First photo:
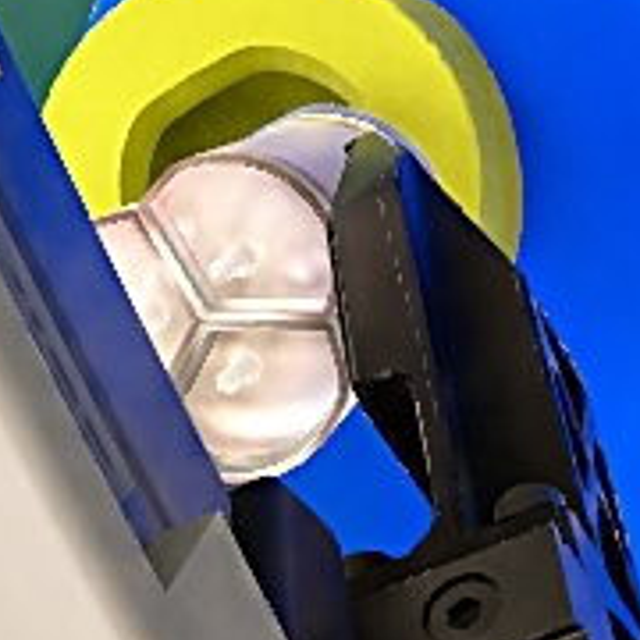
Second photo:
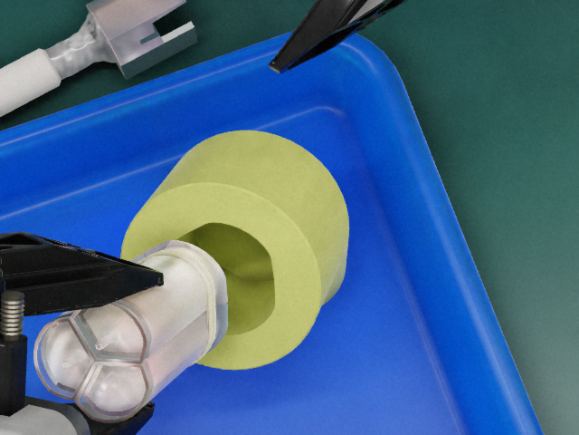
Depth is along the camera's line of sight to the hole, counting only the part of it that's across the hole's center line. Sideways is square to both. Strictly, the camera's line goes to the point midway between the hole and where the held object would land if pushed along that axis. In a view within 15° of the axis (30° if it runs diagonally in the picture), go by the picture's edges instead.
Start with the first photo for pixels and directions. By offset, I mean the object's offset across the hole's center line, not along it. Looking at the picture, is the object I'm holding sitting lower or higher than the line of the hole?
lower

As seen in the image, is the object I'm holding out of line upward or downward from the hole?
downward

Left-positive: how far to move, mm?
9.2 mm

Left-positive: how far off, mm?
-9.2 mm

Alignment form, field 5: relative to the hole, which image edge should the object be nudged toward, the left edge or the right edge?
Left edge

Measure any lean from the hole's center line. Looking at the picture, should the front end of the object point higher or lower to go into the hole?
lower

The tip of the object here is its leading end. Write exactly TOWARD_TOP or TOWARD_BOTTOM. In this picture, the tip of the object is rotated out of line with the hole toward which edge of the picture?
TOWARD_TOP

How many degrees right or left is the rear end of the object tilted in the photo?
10° left.
